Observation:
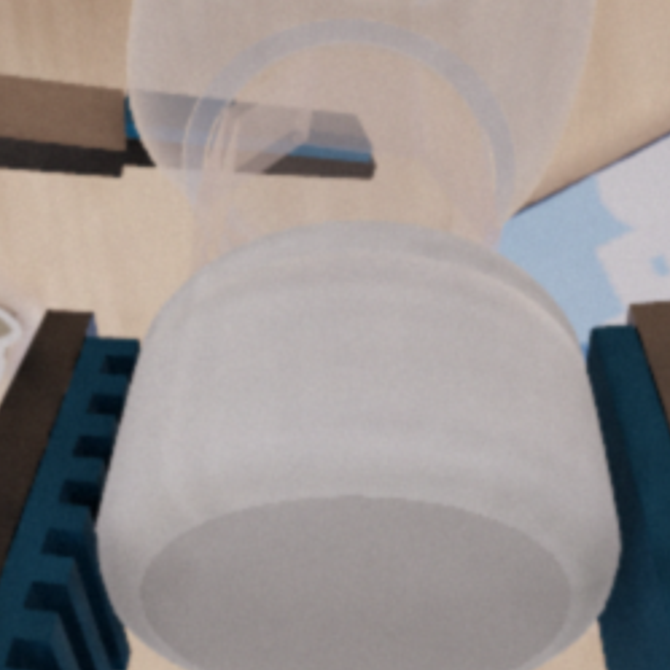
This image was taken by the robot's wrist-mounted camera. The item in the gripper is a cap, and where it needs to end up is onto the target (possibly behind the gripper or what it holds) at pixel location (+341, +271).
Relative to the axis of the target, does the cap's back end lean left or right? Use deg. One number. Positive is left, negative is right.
-1
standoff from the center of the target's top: 11.7 mm
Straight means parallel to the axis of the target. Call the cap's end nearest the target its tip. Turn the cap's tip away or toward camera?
away
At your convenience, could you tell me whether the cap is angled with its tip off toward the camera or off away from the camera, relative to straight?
Toward
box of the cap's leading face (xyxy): [152, 207, 570, 496]
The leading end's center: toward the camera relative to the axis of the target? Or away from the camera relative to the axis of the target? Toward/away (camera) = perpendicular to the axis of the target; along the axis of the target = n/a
away
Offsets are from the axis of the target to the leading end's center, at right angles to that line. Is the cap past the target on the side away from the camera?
Yes
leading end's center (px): (361, 372)
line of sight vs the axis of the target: 33°
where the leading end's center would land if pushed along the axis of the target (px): (364, 287)
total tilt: 7°
